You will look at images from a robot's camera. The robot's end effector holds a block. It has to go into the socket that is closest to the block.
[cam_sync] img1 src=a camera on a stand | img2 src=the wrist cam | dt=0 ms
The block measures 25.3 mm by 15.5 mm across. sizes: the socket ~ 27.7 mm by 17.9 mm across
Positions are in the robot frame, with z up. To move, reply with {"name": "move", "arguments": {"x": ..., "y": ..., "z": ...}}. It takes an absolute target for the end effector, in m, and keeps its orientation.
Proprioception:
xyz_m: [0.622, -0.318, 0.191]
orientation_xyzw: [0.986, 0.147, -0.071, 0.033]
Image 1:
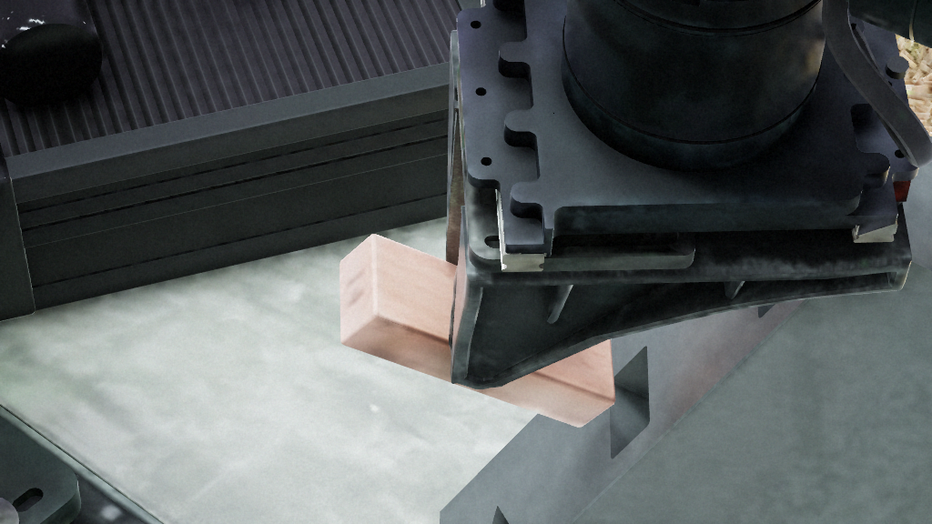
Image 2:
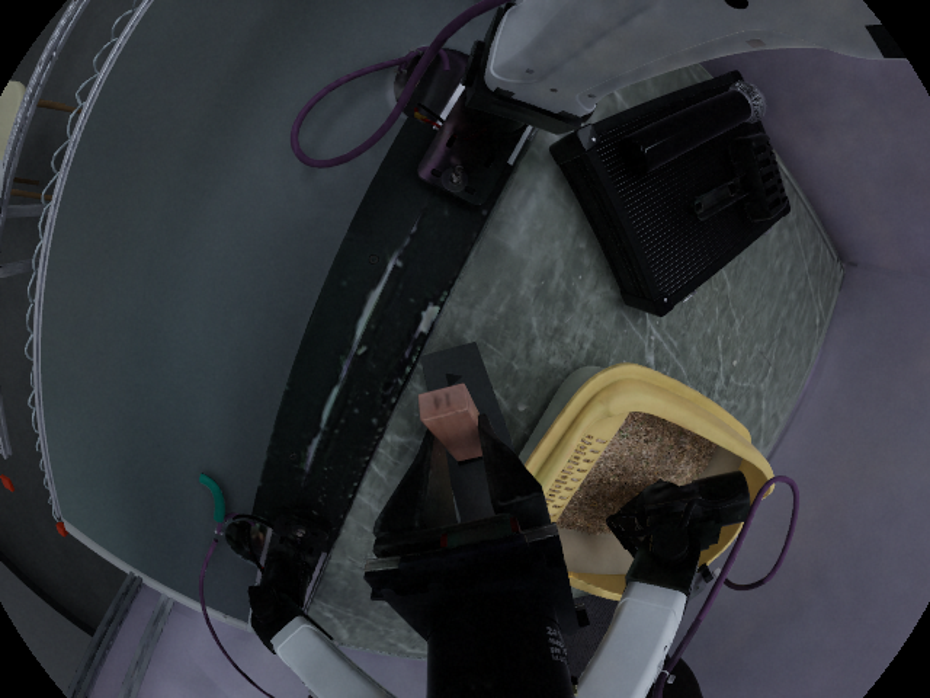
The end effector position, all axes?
[0.622, -0.318, 0.191]
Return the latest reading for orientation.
[0.986, 0.147, -0.071, 0.033]
